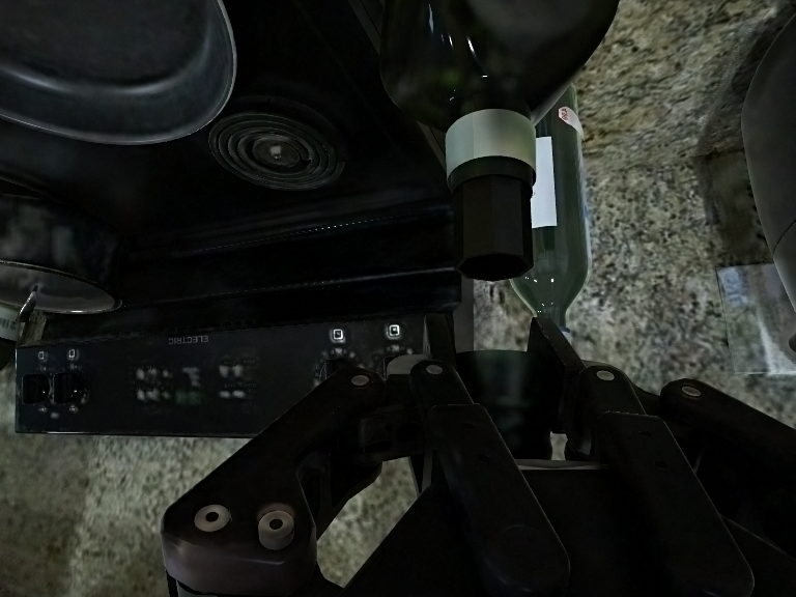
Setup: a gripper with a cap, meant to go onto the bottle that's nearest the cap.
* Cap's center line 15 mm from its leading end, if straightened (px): [496, 409]
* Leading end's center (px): [495, 360]
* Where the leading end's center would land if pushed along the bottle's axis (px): [493, 269]
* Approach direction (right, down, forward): [0.04, -0.95, 0.32]
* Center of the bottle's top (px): [492, 267]
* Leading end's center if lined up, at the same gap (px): [494, 359]
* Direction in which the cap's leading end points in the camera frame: [0.03, -0.95, 0.32]
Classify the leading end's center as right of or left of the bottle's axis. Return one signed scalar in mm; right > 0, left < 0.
0.0
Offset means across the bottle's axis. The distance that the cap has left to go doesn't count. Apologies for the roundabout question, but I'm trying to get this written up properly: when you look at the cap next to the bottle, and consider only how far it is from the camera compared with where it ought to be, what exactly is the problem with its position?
It's too far from the camera
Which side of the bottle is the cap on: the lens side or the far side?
the far side
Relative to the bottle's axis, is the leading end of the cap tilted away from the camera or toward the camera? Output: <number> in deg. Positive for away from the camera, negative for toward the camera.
-0.3
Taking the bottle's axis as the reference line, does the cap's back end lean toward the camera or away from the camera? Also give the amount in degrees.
Away, 0.3°
